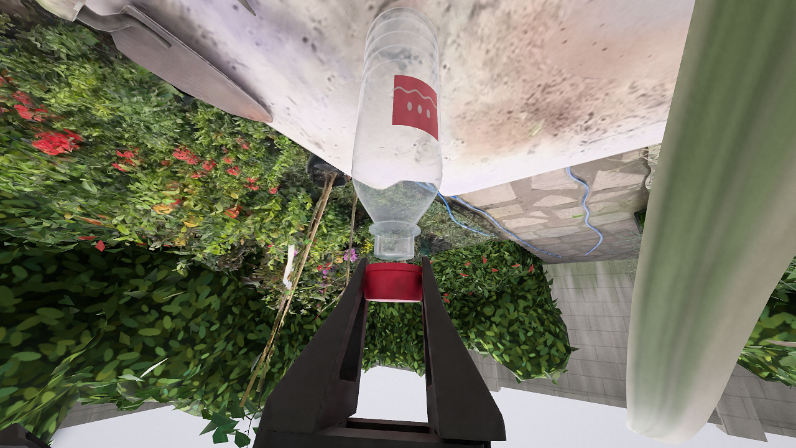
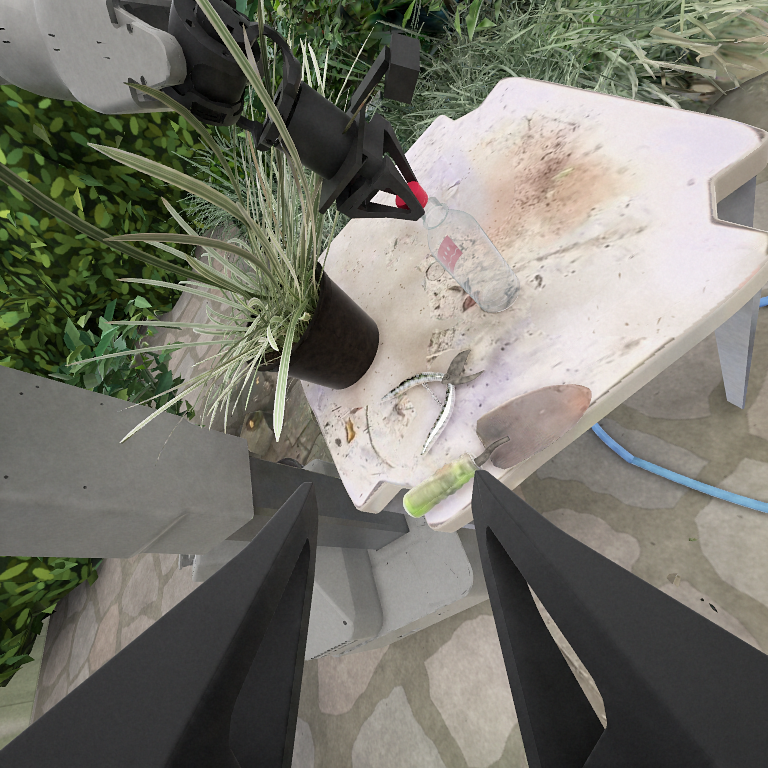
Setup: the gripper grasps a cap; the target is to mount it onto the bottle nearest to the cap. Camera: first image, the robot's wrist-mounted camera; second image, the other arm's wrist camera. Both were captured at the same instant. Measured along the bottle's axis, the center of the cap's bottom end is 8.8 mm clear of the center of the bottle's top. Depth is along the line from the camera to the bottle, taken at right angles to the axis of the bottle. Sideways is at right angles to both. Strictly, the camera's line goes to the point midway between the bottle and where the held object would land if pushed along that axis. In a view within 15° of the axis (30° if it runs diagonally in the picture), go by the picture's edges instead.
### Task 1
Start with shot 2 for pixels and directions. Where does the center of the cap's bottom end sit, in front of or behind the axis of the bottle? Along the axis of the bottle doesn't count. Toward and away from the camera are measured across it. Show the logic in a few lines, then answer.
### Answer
Shot 2: leading end at (415, 204), bottle at (427, 206)
Shot 1: leading end at (394, 267), bottle at (393, 256)
Let g be the gap along the axis, d the offset away from shot 2's camera, and s the offset to the right in shot 2
s ≈ -7.8 mm
In shot 2 it looks 10.2 mm out along the axis: 0.83 g + 0.56 d + 0.01 s = 10.2
In shot 1 it looks 0.5 mm across the axis (right is positive): 0.86 d + 0.51 s = 0.5
Solving: g = 8.9 mm, d = 5.2 mm
So: behind

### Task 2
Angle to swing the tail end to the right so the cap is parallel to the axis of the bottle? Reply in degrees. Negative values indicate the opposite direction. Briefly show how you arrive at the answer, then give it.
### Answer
Leading end at (415, 204)
10 mm back along its center line: (410, 198)
If it were straight, that would be at (410, 198)
The difference has a component of 0.2 px to the right
At about 1.0 px/mm, that's 0.2 / 1.0 = 0.2 mm
Its tail end leans asin(0.2 / 10) = 1° that way, so its leading end points to the left
So: -1

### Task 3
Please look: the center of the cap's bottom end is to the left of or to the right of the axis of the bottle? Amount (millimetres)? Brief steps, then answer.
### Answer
Leading end at (415, 204), bottle at (427, 206)
Gap along the axis ≈ 8.8 mm
Pushed straight on, it lands at (420, 210)
Its miss has a component of 7.7 px to the left
Scale that way ≈ 0.98 px/mm
Offset = 7.7 / 0.98 = 7.9 mm
So: left, 7.9 mm
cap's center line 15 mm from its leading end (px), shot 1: (393, 295)
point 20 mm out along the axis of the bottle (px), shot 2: (417, 194)
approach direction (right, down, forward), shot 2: [0.62, 0.34, 0.70]
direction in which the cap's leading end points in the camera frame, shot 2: [0.61, 0.35, 0.71]
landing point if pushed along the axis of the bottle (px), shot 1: (394, 252)
